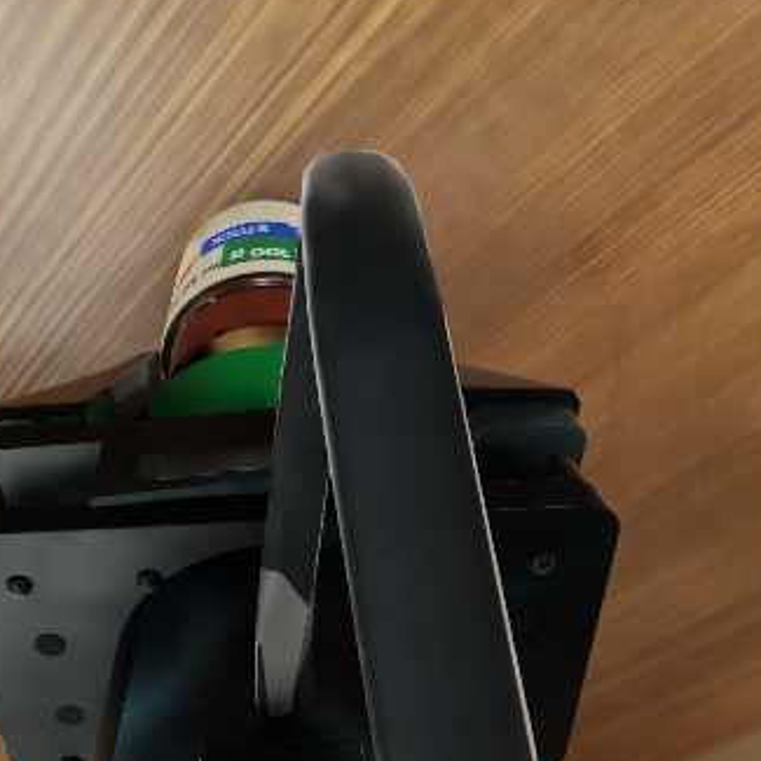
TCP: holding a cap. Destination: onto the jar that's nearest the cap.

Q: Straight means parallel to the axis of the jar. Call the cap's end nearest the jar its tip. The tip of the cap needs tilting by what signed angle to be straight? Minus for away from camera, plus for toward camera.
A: -13°
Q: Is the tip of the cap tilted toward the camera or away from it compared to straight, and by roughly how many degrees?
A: Toward the camera, 13°
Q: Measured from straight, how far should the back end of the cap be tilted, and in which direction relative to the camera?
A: 13°, toward the camera
